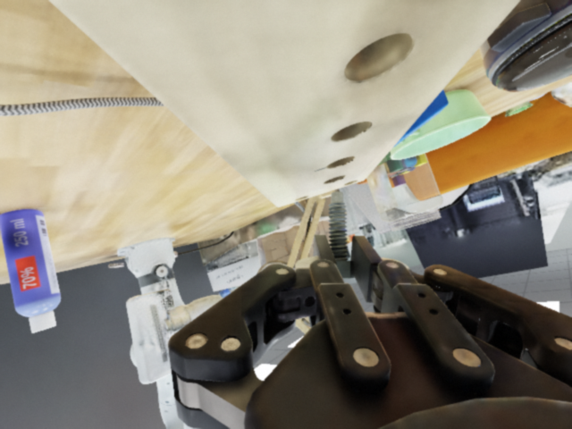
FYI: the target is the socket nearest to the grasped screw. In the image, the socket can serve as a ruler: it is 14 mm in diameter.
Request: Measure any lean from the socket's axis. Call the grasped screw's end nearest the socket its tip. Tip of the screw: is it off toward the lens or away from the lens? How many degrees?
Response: Away from the lens, 7°
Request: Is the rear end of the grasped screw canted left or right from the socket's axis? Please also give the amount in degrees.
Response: 16 deg left
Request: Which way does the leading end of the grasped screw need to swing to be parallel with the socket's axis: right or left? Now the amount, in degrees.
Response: 16 deg left
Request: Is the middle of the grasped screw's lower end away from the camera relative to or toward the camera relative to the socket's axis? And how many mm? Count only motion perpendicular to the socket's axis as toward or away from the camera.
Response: Hard to tell from this view: somewhere between 7.0 mm toward and 9.0 mm away. A closer look or another angle would help.
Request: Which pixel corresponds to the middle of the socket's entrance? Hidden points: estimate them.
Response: [334, 179]
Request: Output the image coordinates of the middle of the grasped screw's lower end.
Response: [337, 192]
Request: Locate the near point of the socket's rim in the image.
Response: [333, 177]
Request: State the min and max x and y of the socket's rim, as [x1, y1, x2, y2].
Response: [323, 175, 345, 183]
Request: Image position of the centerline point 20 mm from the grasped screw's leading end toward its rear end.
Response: [337, 224]
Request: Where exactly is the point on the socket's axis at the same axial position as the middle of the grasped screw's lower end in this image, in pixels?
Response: [338, 192]
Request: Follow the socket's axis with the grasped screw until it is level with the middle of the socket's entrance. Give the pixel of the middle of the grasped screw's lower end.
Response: [333, 180]
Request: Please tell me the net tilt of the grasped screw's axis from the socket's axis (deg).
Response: 18
